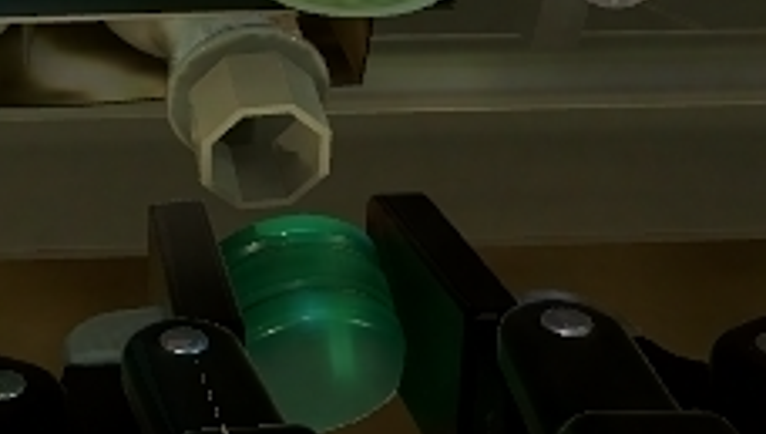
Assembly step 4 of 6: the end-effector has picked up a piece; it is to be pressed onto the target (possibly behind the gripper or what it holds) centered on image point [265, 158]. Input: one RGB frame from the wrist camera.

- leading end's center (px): (285, 275)
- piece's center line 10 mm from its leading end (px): (299, 336)
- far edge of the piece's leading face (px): (301, 330)
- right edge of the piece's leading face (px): (379, 254)
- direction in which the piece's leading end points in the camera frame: [-0.06, -0.67, 0.74]
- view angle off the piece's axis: 51.9°
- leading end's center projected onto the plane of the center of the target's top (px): (256, 171)
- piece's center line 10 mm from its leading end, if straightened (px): (300, 330)
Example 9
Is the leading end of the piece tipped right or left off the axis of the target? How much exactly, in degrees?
2.1° right
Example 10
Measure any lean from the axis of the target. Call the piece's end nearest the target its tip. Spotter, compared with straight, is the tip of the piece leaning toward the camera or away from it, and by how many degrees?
Toward the camera, 6.7°
